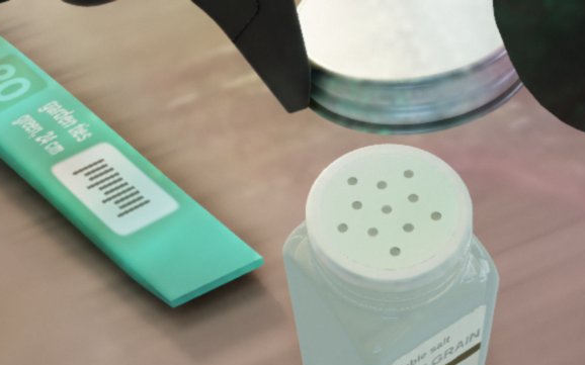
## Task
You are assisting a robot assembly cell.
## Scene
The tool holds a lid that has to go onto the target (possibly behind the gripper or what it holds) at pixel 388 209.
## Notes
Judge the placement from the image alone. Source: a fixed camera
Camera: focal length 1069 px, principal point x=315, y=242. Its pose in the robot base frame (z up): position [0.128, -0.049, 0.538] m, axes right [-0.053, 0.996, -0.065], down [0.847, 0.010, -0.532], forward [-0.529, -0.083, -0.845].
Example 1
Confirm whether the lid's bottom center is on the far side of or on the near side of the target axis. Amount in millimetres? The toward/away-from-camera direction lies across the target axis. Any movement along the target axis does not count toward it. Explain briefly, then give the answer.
Bottom at x=412, y=61, target at x=388, y=209
Gap along the axis ≈ 59.0 mm
Pushed straight on, it lands at x=409, y=233
Its miss has a component of 24.3 px to the near side
Scale that way ≈ 3.59 px/mm
Offset = 24.3 / 3.59 = 6.8 mm
Answer: 6.8 mm to the near side
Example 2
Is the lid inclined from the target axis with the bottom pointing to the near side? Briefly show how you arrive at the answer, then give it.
If it were straight, the lid would be seen about 42° from end-on
It's seen about 56° from end-on
Its top leans 56 - 42 = 14° to the far side, so its bottom points to the near side
Answer: yes
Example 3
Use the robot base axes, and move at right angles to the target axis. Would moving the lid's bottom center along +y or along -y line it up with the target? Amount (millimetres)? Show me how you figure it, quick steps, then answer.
Move right ≈ -5.0 mm, along [-0.01, 1.00, 0.00]
Move to the far side ≈ 6.8 mm, along [-1.00, -0.01, 0.00]
y: -5.0 × 1.0 + 6.8 × -0.01 = -5.1 mm
Answer: 5.1 mm -y
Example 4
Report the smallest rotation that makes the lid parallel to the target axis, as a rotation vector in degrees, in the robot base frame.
[-5, 14, 0]
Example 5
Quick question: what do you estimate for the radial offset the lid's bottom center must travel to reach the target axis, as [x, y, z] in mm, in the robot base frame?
[-6.7, -5.0, 0.0]
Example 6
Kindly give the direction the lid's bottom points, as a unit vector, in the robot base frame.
[0.24, 0.08, -0.97]
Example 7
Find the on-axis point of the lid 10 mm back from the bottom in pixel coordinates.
x=408, y=14
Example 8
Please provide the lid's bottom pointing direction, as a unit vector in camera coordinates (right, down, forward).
[0.13, 0.72, 0.68]
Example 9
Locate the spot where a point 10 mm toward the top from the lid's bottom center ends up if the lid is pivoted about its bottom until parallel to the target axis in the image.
x=413, y=23
